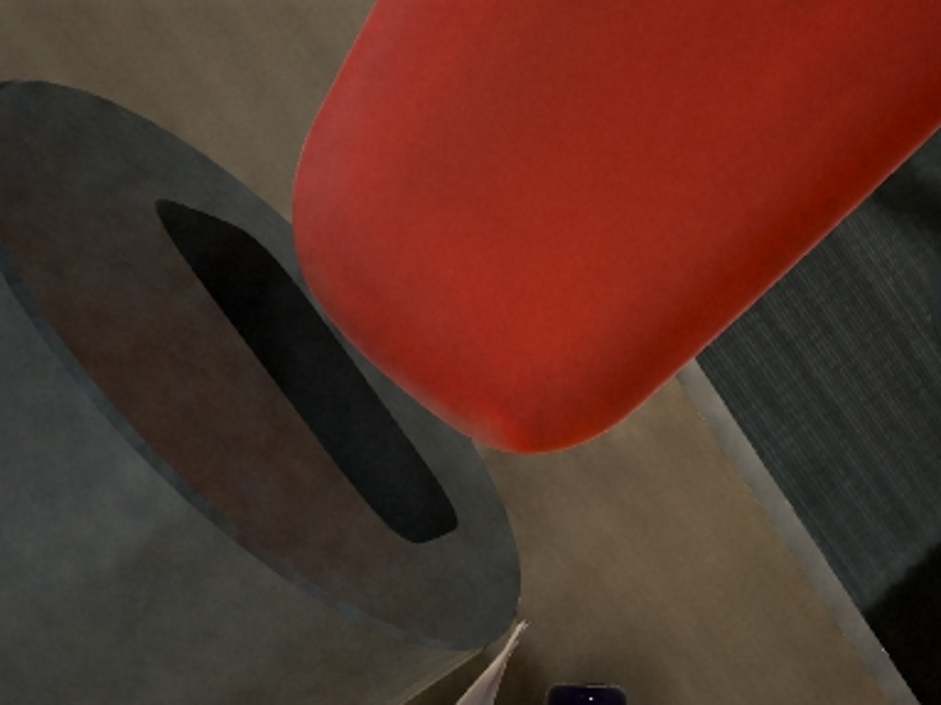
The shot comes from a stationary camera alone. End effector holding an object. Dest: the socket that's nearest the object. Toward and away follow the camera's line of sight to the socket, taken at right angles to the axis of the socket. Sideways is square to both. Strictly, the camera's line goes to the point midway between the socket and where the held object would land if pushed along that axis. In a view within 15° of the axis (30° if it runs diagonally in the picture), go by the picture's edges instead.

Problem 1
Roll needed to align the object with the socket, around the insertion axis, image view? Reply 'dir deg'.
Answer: cw 14.2

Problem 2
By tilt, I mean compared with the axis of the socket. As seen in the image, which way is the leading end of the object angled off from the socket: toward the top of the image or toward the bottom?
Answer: bottom

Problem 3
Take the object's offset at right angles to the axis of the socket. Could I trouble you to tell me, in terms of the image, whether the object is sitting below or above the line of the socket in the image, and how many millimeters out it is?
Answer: Below, 5 mm
